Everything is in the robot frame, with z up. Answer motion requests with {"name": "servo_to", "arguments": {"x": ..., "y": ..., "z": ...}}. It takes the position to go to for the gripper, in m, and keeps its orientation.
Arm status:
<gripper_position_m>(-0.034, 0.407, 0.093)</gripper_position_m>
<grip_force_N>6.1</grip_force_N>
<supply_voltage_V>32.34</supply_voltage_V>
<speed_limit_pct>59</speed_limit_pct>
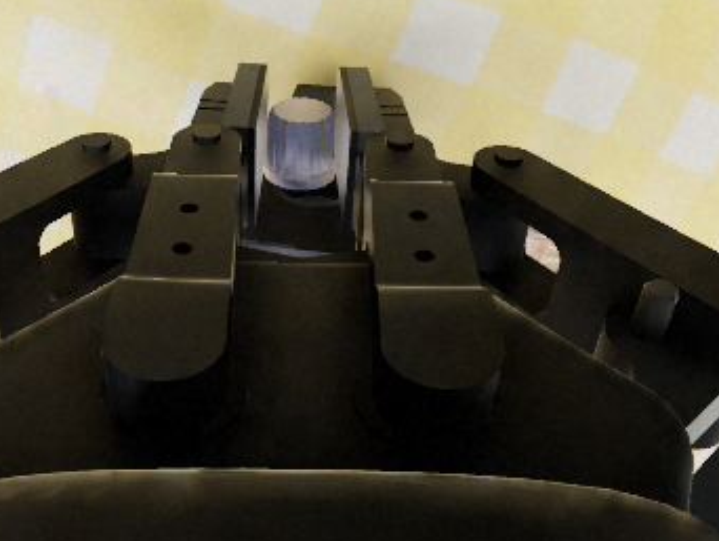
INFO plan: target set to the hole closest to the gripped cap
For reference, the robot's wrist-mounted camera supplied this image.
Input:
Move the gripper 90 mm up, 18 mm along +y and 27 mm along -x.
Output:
{"name": "servo_to", "arguments": {"x": -0.061, "y": 0.425, "z": 0.183}}
